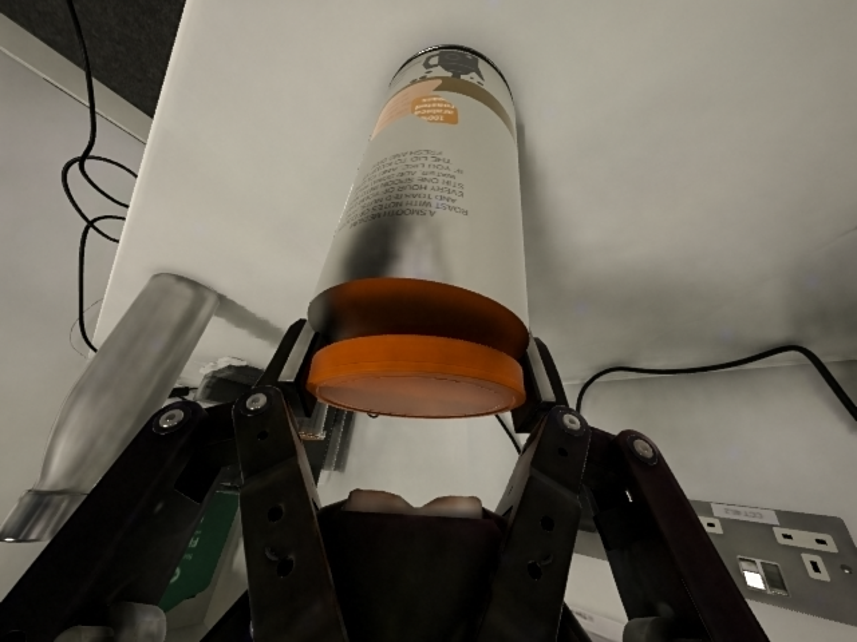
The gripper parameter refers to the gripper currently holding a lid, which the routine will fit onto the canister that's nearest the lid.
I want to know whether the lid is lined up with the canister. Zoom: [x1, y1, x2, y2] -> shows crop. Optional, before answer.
[170, 60, 590, 480]
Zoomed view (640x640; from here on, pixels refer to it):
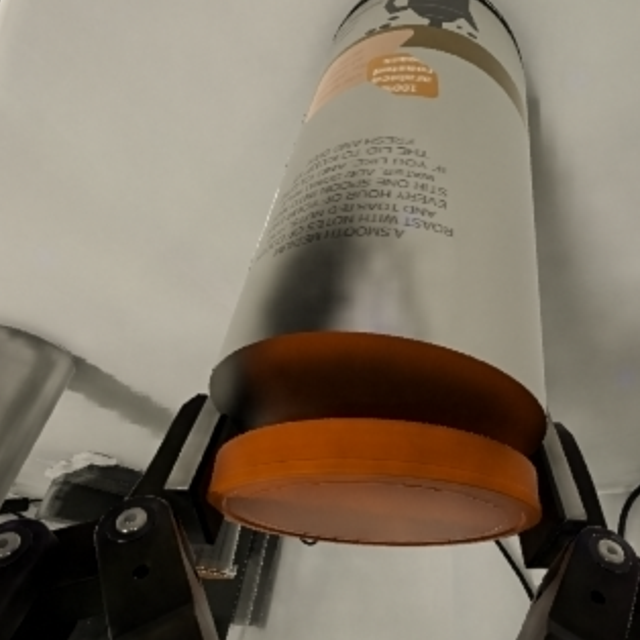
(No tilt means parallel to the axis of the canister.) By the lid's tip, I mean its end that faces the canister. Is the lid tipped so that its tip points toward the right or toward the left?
Its tip points toward the left.
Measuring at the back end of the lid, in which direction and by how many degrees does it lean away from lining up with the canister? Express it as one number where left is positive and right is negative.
-4°
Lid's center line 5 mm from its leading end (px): (375, 501)
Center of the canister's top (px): (376, 429)
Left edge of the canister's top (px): (214, 408)
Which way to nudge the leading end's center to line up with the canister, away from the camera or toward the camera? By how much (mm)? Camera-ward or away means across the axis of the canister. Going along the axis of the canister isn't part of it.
16.1 mm toward
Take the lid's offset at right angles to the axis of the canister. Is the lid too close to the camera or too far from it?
Too far
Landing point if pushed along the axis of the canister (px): (380, 455)
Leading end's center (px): (376, 481)
